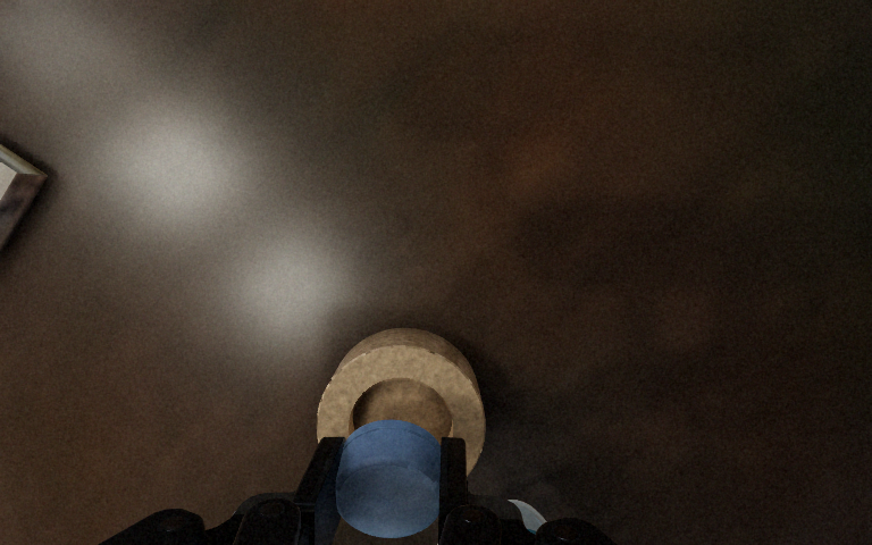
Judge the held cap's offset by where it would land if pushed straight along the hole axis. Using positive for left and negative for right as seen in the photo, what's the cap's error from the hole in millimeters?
+1.0 mm
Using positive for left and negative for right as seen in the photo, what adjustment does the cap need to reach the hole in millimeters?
-1.0 mm
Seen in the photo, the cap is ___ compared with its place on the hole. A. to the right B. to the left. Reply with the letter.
B
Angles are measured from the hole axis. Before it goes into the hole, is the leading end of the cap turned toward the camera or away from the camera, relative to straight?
toward
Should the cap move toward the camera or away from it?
away
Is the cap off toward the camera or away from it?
toward
